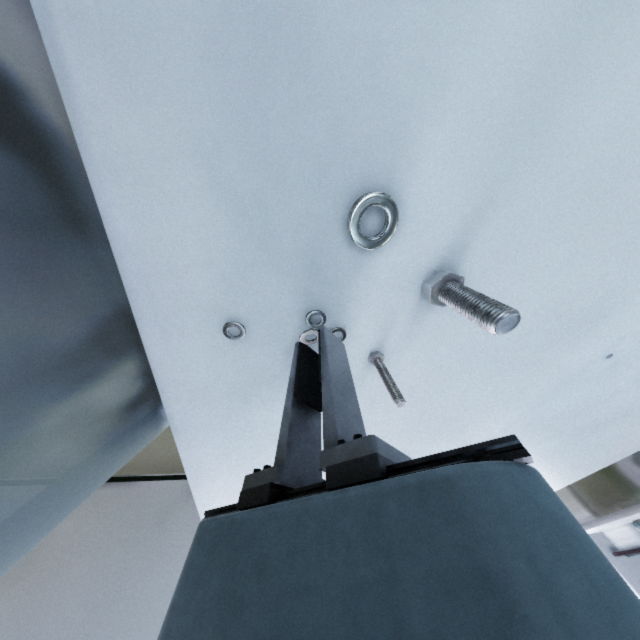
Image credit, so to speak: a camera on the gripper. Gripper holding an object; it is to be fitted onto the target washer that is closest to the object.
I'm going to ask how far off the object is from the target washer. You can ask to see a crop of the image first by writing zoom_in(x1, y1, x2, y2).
zoom_in(250, 280, 350, 380)
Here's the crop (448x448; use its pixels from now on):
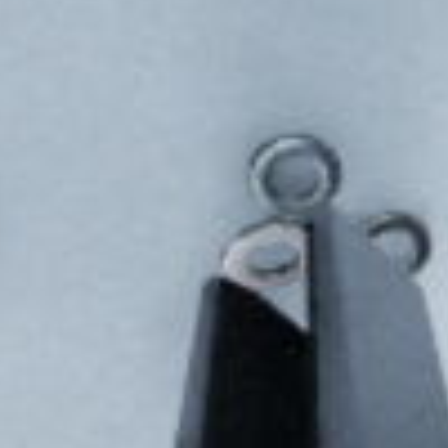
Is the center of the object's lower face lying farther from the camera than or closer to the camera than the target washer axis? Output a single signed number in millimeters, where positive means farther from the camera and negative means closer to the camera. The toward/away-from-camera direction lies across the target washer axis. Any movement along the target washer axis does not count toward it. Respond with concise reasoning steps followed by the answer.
Leading end at [271, 251], target washer at [295, 179]
Gap along the axis ≈ 18.5 mm
Pushed straight on, it lands at [265, 199]
Its miss has a component of 14.9 px farther from the camera
Scale that way ≈ 4.06 px/mm
Offset = 14.9 / 4.06 = 3.7 mm
Final answer: 3.7
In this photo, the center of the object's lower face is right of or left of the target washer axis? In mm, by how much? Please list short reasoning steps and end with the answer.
Leading end at [271, 251], target washer at [295, 179]
Gap along the axis ≈ 18.5 mm
Pushed straight on, it lands at [265, 199]
Its miss has a component of 32.9 px left
Scale that way ≈ 4.8 px/mm
Offset = 32.9 / 4.8 = 6.9 mm
Final answer: Left, 6.9 mm
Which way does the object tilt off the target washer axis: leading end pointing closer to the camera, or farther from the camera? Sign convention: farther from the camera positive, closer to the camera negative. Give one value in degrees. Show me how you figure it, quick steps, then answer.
If it were straight, the object would be seen about 36° from end-on
It's seen about 54° from end-on
Its back end leans 54 - 36 = 18° farther from the camera, so its leading end points closer to the camera
Final answer: -18
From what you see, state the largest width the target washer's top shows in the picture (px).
95 px
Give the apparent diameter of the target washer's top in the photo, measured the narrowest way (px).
80 px
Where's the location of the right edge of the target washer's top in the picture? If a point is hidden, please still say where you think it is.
[342, 172]
